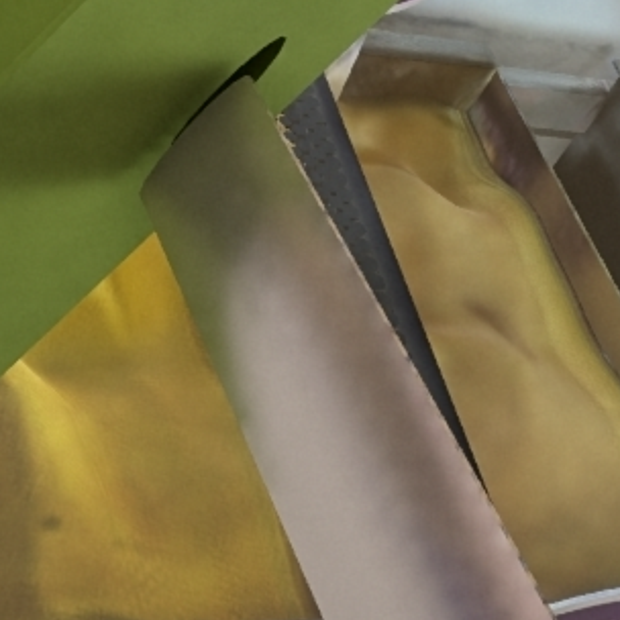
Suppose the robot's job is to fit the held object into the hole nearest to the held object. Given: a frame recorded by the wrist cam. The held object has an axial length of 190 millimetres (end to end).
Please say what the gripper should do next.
Swing the held object's rear end 9.7° further from the camera, pivoting on its leading end. Move the held object 4.5 mm to the right. Then push it straight in.
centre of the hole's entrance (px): x=226, y=96
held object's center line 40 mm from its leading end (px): x=364, y=478
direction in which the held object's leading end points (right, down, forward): [-0.40, -0.58, 0.71]
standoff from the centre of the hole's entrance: 2.4 mm
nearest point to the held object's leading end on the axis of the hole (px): x=236, y=114
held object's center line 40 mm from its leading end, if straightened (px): x=393, y=502
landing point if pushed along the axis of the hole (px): x=184, y=117
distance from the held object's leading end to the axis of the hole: 4.5 mm
